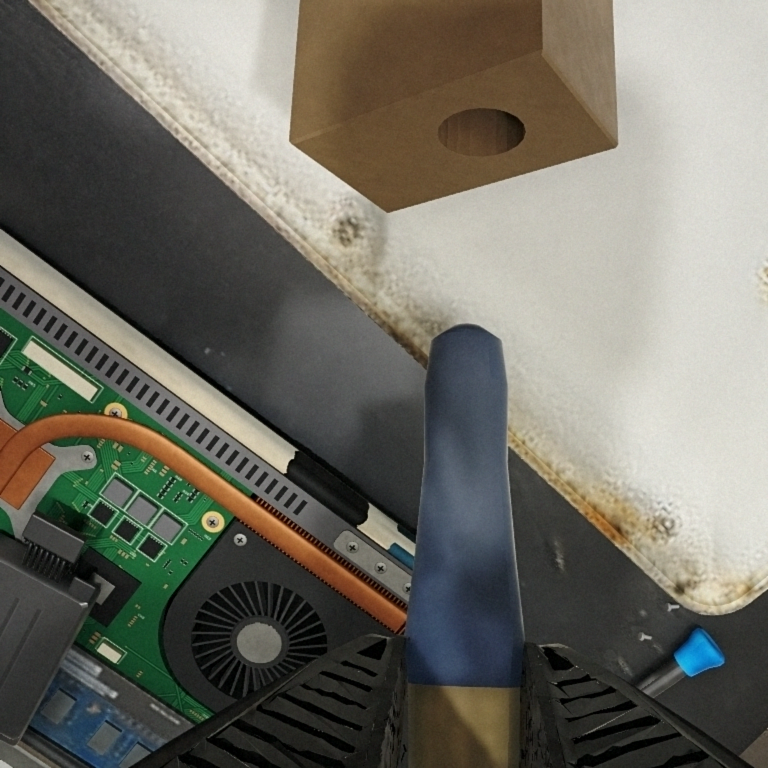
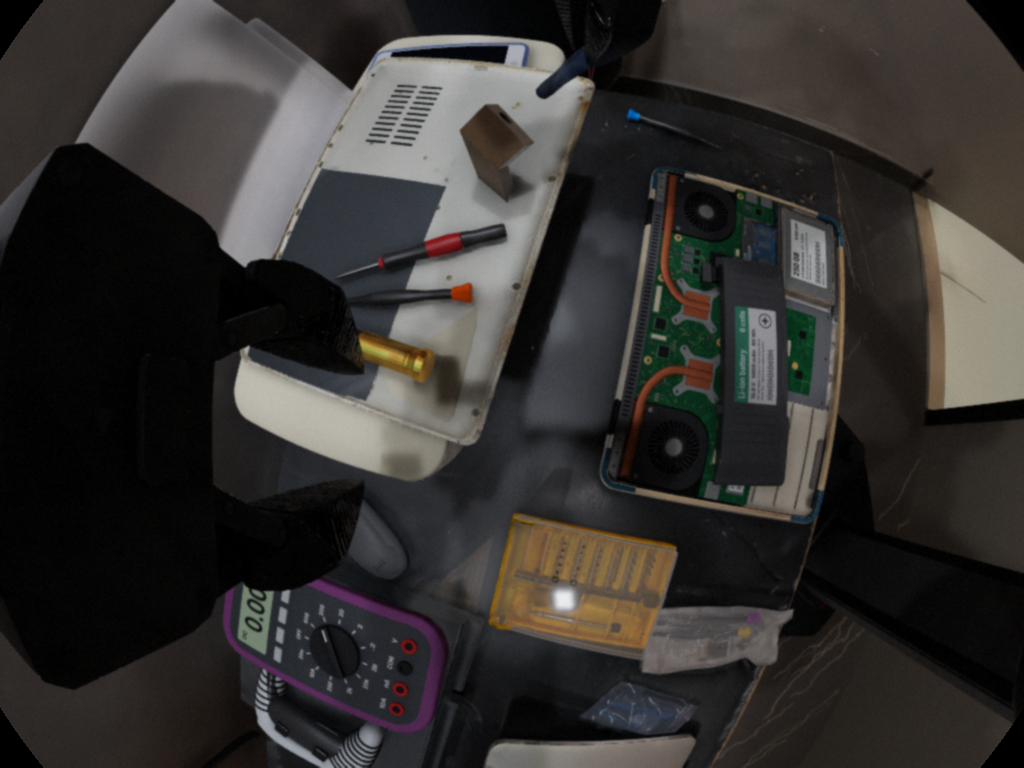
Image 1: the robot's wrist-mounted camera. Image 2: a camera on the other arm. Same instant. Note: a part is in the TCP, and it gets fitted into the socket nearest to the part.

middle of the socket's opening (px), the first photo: [481, 133]
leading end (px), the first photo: [466, 328]
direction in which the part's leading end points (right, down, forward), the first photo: [0.03, -0.96, 0.28]
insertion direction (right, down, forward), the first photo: [0.04, -0.96, 0.29]
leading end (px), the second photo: [538, 96]
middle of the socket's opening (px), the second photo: [505, 118]
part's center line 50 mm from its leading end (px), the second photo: [596, 49]
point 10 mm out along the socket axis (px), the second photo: [516, 108]
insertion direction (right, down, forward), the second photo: [-0.70, 0.41, 0.59]
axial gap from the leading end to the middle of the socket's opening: 26.6 mm
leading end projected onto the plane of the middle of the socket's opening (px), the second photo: [510, 121]
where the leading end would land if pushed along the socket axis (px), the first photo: [469, 149]

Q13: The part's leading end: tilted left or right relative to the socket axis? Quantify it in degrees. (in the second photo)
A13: 0 degrees

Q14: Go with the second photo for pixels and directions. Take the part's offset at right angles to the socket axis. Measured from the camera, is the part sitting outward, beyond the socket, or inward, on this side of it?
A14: Outward

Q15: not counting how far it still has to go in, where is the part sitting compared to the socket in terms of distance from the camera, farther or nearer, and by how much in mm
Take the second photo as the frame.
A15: farther, 1.9 mm

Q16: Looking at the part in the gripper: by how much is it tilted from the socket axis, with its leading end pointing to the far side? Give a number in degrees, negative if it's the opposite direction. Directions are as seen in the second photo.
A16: -1

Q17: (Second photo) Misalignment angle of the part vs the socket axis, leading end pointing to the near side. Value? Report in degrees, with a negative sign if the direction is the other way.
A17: 1

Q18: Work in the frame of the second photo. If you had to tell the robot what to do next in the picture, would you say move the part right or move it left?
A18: I'd say move it left.

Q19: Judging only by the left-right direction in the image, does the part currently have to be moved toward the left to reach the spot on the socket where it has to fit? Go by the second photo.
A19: Yes
